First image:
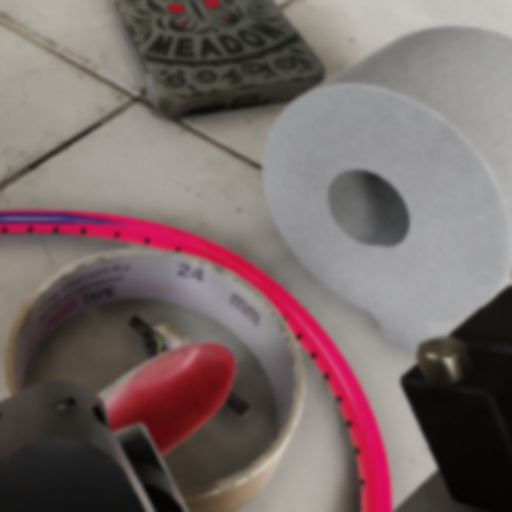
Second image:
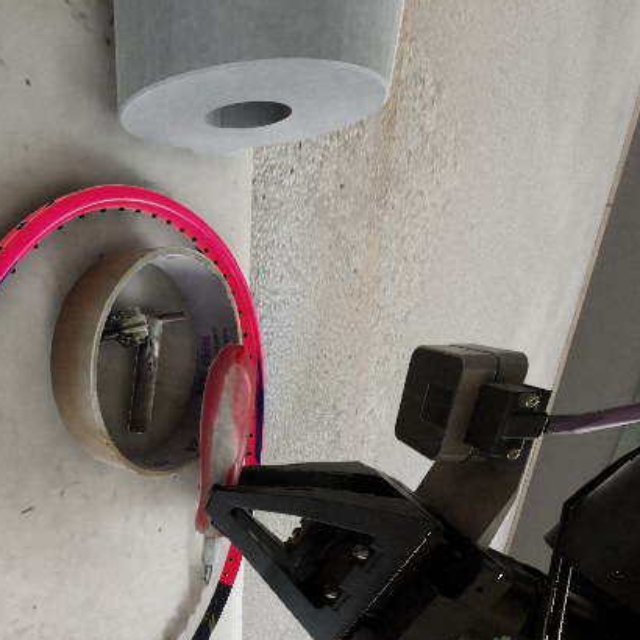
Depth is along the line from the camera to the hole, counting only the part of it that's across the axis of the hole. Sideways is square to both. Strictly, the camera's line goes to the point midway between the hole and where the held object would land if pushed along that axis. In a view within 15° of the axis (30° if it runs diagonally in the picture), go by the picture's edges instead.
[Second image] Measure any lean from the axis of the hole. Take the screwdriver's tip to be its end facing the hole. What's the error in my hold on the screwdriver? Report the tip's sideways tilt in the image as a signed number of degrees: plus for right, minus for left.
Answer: 3°

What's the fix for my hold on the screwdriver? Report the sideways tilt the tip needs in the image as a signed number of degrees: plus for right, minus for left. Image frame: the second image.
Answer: -3°

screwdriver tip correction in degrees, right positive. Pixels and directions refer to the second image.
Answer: -3

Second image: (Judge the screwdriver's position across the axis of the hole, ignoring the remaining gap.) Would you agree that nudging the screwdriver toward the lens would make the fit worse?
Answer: No
